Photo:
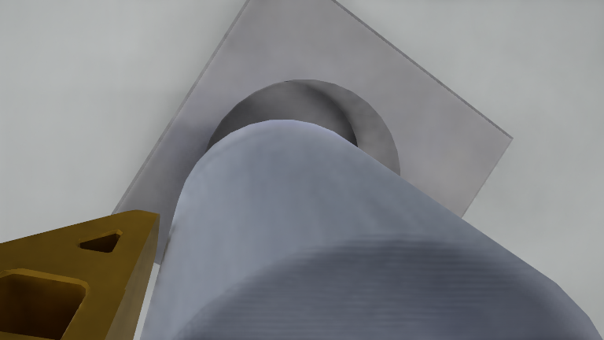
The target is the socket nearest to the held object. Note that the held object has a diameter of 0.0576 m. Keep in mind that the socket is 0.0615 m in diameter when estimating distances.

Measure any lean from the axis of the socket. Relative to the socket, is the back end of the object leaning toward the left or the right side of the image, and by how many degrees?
Toward the left side, 5.4 degrees
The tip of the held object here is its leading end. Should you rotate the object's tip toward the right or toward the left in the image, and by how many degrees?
Toward the left, 5.4°
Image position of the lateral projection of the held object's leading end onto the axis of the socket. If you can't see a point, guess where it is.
(311, 190)
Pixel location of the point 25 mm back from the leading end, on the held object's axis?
(292, 248)
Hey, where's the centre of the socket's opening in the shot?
(304, 183)
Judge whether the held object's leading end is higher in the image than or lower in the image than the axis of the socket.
Lower
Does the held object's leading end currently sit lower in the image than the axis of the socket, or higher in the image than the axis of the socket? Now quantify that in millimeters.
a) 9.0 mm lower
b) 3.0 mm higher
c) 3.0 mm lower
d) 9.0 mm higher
a
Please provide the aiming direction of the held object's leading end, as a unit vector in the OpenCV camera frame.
[-0.13, -0.12, 0.99]
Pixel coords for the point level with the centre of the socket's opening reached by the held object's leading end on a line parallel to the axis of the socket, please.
(277, 214)
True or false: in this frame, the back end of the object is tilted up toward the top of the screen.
True
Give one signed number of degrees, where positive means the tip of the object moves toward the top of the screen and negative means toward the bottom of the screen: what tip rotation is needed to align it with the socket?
2.8
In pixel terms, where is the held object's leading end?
(282, 222)
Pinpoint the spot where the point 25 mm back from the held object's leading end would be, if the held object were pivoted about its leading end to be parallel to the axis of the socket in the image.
(302, 252)
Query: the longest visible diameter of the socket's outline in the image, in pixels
206
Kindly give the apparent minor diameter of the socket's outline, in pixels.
196
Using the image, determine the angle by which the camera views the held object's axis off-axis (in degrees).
14.1
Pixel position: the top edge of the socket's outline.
(304, 78)
